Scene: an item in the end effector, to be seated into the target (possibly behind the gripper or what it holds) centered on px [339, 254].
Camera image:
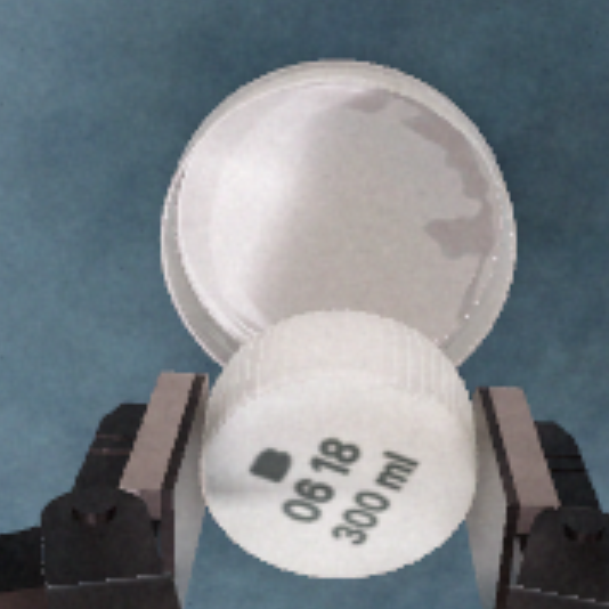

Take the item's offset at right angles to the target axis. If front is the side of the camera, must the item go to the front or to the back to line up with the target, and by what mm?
To the front, 15.4 mm.

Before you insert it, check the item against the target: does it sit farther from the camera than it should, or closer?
Farther

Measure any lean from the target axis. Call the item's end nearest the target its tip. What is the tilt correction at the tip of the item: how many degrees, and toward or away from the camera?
9.2° away from the camera

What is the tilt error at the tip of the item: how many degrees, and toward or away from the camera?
9.2° toward the camera
